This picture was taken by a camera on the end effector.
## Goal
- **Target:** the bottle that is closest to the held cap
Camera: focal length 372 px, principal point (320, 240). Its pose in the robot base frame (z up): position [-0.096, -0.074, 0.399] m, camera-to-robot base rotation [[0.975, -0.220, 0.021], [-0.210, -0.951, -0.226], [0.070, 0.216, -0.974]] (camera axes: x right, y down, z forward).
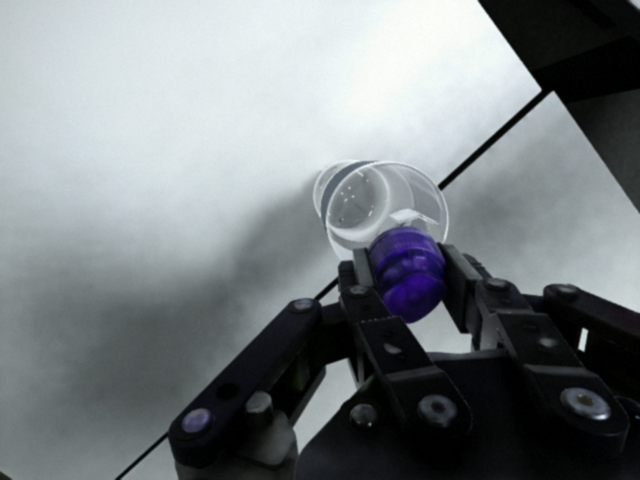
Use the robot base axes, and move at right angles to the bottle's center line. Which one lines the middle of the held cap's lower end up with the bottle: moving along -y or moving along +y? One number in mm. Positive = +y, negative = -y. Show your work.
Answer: Move right ≈ 8.9 mm, along [0.98, -0.21, 0.00]
Move down in the image ≈ -4.9 mm, along [-0.21, -0.98, 0.00]
y: 8.9 × -0.21 + -4.9 × -0.98 = 2.9 mm
So: 2.9

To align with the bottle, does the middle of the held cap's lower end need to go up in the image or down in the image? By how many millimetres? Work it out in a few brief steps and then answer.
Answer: Leading end at (401, 258), bottle at (416, 243)
Gap along the axis ≈ 7.0 mm
Pushed straight on, it lands at (397, 254)
Its miss has a component of 10.5 px down in the image
Scale that way ≈ 2.13 px/mm
Offset = 10.5 / 2.13 = 4.9 mm
So: Up, 4.9 mm

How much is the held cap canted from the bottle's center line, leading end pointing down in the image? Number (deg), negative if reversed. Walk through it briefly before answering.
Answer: Leading end at (401, 258)
20 mm back along its center line: (410, 285)
If it were straight, that would be at (416, 271)
The difference has a component of 14.4 px down in the image
At about 2.45 px/mm, that's 14.4 / 2.45 = 5.9 mm
Its back end leans asin(5.9 / 20) = 17° that way, so its leading end points up in the image
So: -17

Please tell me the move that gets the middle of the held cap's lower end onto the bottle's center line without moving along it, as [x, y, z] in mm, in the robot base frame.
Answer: [9.7, 3.0, 0.0]

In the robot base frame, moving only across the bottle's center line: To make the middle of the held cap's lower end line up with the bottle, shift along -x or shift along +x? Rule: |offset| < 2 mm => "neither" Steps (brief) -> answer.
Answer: Move right ≈ 8.9 mm, along [0.98, -0.21, 0.00]
Move down in the image ≈ -4.9 mm, along [-0.21, -0.98, 0.00]
x: 8.9 × 0.98 + -4.9 × -0.21 = 9.8 mm
So: +x

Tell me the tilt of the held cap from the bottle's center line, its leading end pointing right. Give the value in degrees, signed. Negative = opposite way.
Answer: 4

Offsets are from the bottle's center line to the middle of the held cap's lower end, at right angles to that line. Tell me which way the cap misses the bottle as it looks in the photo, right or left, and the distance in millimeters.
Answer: Left, 8.9 millimeters

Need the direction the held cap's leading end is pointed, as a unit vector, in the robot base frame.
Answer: [0.13, 0.27, -0.95]

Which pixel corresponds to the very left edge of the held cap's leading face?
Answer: (364, 257)

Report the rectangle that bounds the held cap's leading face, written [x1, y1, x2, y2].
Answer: [365, 225, 438, 287]

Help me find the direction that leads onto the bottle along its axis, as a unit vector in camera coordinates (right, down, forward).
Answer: [-0.07, -0.22, 0.97]

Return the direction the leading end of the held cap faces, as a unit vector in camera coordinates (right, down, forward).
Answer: [0.01, -0.49, 0.87]

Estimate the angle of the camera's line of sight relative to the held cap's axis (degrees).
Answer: 34°
